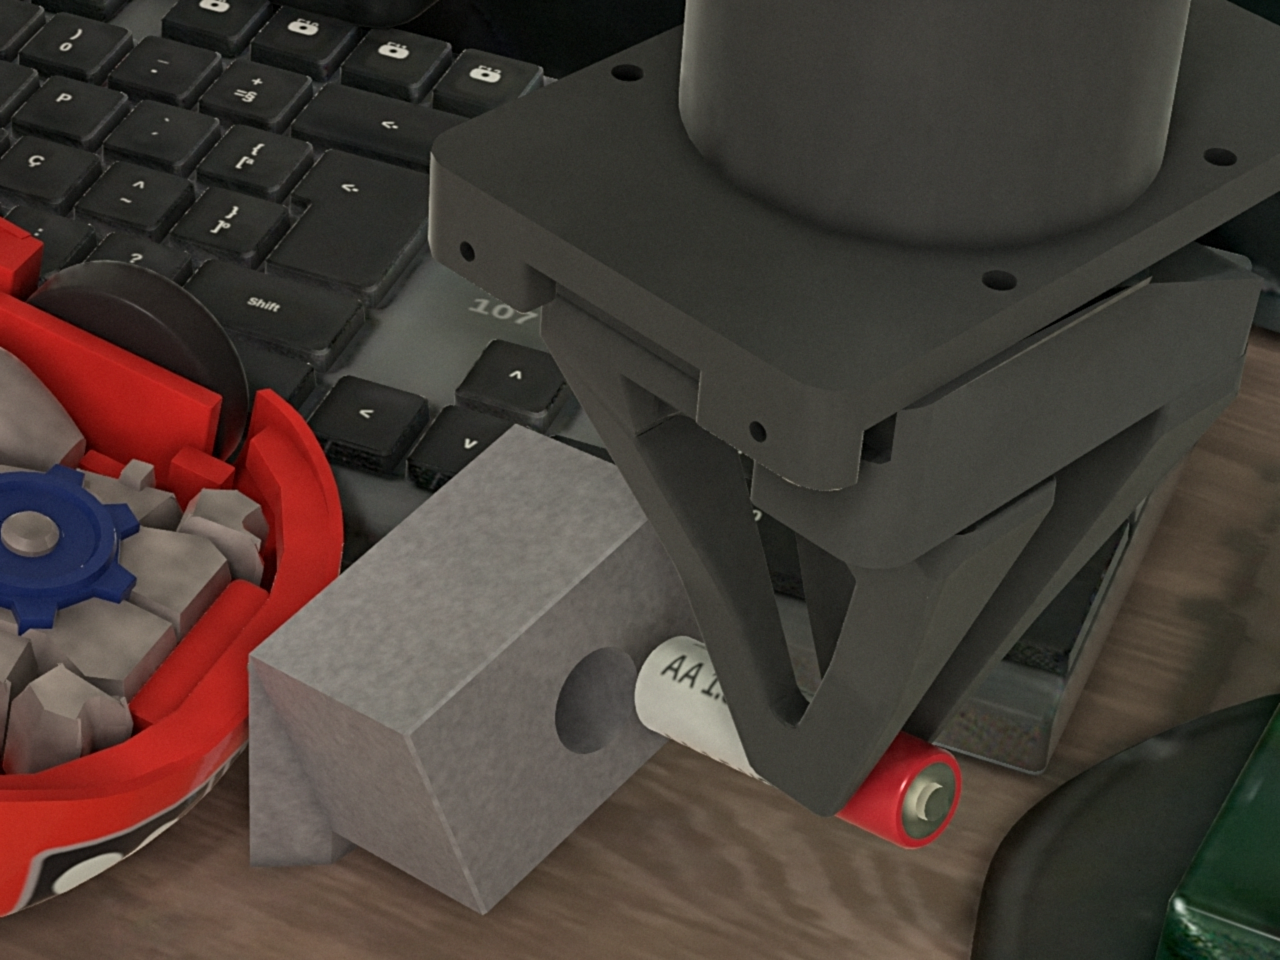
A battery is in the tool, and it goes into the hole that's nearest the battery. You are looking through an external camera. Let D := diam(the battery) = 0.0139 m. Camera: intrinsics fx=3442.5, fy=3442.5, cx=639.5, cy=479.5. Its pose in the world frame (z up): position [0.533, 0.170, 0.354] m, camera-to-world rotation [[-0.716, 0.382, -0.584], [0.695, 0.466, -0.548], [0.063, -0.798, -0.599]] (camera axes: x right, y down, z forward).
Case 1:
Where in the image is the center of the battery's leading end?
(667, 681)
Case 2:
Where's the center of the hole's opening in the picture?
(596, 700)
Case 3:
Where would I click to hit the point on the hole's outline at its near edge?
(562, 684)
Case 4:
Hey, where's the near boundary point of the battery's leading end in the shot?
(638, 667)
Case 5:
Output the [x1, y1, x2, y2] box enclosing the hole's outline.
[555, 646, 637, 754]
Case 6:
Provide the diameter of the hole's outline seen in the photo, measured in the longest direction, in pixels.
113
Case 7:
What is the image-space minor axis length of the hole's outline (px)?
73
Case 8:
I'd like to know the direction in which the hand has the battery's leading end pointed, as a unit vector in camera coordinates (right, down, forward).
[-0.70, -0.28, 0.66]
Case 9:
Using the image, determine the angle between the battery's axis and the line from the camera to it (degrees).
51
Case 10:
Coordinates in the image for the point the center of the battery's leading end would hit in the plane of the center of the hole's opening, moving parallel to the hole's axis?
(626, 662)
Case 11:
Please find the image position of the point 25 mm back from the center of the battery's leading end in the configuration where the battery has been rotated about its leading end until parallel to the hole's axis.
(796, 742)
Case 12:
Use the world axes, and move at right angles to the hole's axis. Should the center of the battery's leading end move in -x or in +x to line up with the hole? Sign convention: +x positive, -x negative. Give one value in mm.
+6
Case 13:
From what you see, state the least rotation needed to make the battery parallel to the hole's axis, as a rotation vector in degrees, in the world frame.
[0, 0, 0]
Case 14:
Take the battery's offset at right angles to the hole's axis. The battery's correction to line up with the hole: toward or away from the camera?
Toward
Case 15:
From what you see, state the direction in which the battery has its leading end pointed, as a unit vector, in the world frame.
[0.01, -0.98, -0.21]
